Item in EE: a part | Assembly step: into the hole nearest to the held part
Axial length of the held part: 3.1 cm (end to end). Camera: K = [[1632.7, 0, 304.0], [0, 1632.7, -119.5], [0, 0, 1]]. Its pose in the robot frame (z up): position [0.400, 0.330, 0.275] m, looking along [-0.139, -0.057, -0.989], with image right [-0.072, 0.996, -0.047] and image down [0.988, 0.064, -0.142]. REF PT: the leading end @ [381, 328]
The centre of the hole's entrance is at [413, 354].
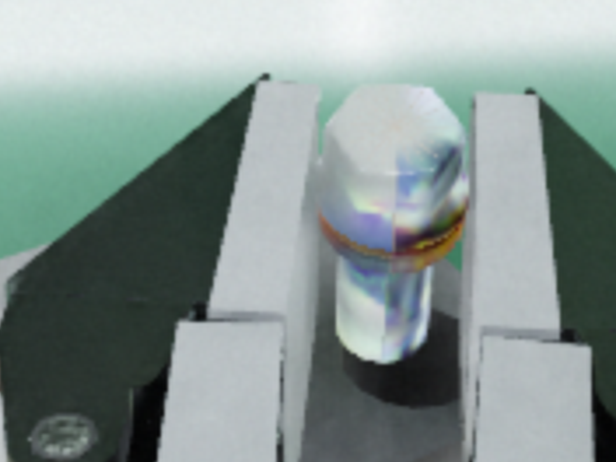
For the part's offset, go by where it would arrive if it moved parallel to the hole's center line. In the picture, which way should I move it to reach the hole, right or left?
right

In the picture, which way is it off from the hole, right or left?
left

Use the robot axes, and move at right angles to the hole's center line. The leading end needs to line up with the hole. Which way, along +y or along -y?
+y

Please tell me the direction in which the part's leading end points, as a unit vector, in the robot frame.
[0.69, 0.00, -0.72]

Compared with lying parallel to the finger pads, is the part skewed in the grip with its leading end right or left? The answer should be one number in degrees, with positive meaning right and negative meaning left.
-1.7

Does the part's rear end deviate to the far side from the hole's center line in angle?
no

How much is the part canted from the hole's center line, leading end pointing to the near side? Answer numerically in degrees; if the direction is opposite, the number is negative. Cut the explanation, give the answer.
-12.8

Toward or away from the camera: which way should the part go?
Toward the camera

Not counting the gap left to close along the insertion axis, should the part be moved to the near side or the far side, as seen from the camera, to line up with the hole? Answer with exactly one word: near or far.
near

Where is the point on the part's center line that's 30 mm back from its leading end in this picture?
[395, 132]

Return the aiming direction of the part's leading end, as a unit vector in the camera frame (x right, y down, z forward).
[-0.01, 0.78, 0.62]

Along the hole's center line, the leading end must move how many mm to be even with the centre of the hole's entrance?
1.5 mm

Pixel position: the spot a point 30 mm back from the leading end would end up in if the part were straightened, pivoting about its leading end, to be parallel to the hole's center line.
[397, 87]

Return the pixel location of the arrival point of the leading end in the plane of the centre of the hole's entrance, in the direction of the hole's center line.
[380, 339]

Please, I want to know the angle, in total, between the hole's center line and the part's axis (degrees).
12.9 degrees
